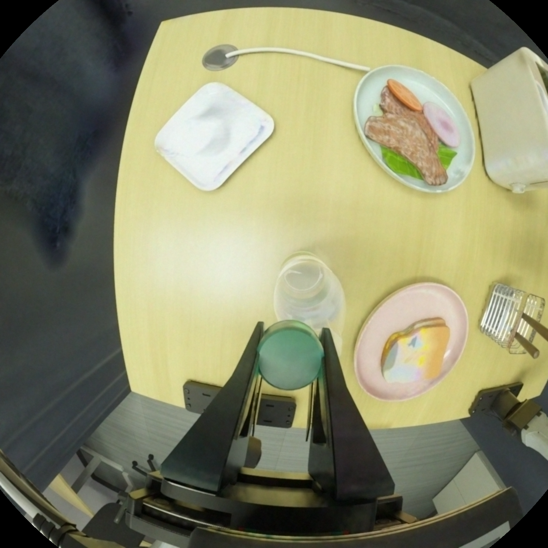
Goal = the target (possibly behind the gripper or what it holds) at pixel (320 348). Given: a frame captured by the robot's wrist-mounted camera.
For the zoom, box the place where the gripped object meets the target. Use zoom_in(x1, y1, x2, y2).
zoom_in(180, 240, 370, 430)
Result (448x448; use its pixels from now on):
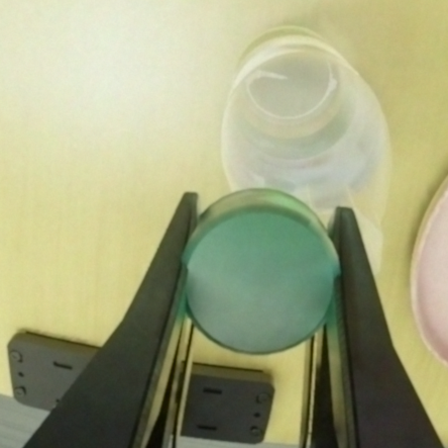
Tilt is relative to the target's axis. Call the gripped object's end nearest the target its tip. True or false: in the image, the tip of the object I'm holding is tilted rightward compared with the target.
False
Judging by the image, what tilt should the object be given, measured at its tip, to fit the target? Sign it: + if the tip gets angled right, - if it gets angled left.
3°
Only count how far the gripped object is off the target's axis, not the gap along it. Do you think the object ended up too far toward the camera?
Yes
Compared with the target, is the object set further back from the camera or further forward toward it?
Further forward
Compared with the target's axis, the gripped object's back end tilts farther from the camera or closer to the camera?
closer
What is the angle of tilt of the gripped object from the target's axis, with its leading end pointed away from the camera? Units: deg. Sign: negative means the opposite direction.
15
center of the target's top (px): x=330, y=254
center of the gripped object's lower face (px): x=258, y=260
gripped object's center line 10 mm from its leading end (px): x=258, y=272
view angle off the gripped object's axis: 14°
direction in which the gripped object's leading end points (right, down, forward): [0.04, 0.07, 1.00]
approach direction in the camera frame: [0.07, -0.19, 0.98]
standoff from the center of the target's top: 5.8 mm
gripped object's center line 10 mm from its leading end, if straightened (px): x=257, y=284
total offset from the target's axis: 16.5 mm
